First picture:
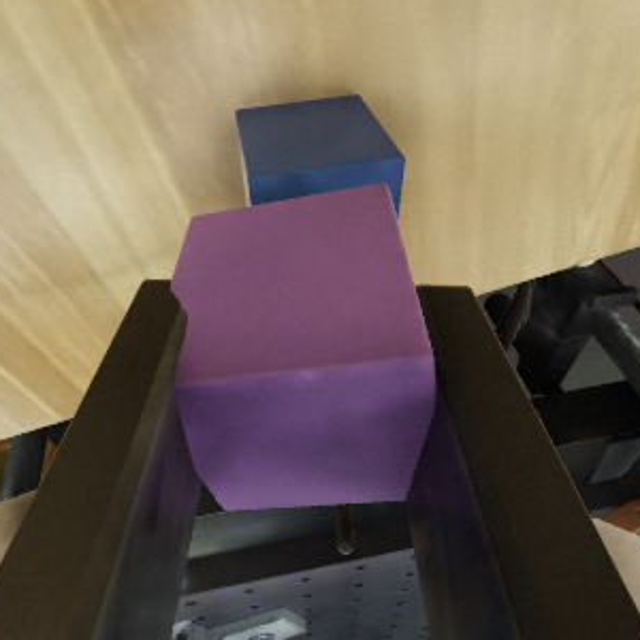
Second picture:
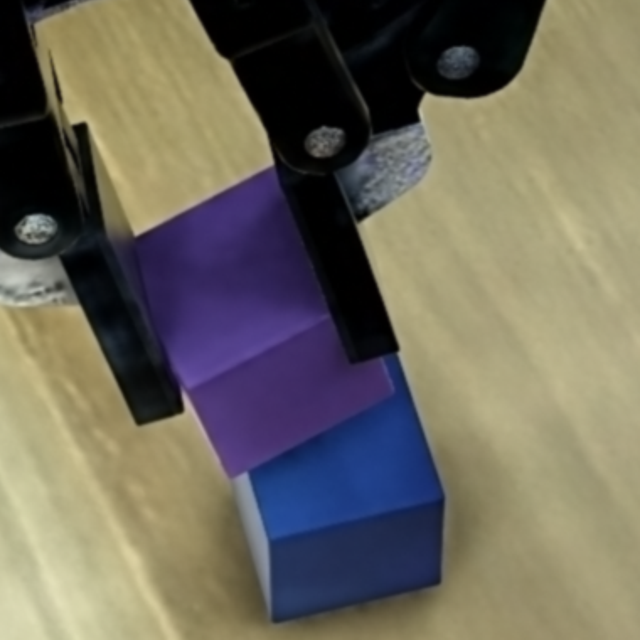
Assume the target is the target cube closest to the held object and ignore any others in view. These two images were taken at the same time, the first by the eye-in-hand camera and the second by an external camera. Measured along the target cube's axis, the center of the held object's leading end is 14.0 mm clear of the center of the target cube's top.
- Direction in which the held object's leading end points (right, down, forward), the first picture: [0.04, -0.60, 0.80]
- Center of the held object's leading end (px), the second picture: [274, 369]

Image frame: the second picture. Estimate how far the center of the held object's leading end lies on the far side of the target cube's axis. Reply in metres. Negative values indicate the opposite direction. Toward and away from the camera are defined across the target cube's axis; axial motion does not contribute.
0.004

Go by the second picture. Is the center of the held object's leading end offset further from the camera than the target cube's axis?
Yes
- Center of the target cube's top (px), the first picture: [328, 230]
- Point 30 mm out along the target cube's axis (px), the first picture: [387, 383]
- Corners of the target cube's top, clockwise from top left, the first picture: [247, 178], [408, 156], [393, 271], [260, 292]
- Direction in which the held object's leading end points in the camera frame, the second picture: [0.24, 0.50, 0.84]
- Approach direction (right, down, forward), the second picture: [0.04, 0.53, 0.85]
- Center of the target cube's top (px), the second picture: [333, 443]

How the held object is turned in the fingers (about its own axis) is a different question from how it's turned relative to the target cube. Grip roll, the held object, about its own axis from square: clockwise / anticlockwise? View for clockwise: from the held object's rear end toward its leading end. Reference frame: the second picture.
Anticlockwise
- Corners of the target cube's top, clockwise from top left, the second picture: [222, 387], [397, 347], [448, 499], [267, 542]
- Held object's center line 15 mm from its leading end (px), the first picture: [306, 360]

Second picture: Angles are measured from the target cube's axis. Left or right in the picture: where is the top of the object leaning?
Left

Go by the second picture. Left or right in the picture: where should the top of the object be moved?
Right
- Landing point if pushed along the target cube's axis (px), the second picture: [276, 421]

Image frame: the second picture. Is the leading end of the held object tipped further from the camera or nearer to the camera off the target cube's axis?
Further

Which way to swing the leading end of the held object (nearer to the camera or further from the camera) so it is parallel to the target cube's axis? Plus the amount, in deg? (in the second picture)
2 degrees nearer
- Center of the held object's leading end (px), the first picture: [305, 270]
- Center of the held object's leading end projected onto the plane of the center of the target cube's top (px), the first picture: [287, 210]
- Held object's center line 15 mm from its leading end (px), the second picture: [250, 314]

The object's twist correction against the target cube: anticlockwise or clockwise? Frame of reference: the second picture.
The twist correction is clockwise.

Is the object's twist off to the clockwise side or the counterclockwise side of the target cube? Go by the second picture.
counterclockwise
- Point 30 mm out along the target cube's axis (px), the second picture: [332, 328]
